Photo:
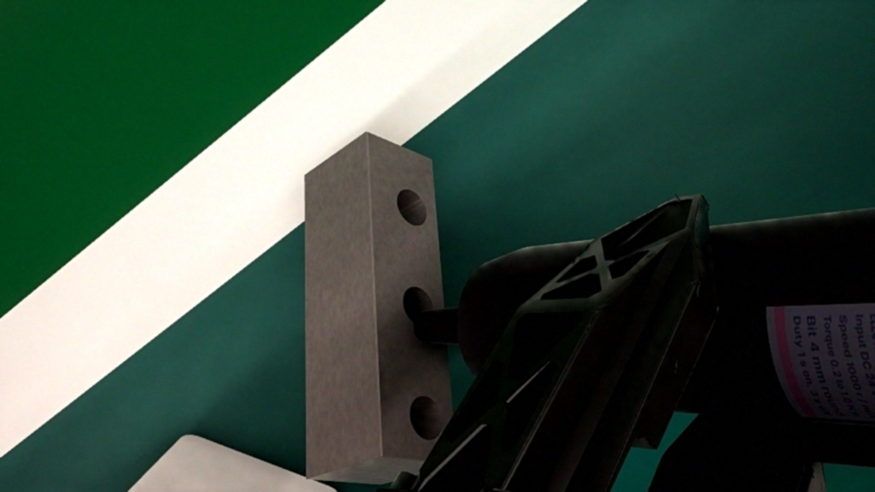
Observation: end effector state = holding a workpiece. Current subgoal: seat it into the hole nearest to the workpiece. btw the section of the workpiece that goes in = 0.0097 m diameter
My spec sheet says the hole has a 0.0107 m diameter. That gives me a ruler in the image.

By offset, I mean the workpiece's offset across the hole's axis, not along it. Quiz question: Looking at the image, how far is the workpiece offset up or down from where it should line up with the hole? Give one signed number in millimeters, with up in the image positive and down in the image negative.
-5.3 mm
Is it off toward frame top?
No
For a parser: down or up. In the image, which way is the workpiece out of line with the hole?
down
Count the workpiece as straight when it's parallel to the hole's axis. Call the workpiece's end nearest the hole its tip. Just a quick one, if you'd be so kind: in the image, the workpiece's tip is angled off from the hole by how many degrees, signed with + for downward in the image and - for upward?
-14°
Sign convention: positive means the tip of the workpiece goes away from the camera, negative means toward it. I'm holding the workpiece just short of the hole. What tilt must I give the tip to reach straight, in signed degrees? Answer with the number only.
-8
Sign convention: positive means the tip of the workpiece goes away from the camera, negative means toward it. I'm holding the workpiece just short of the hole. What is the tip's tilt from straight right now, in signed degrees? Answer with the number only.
8
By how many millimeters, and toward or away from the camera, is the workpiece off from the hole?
2.3 mm toward the camera.
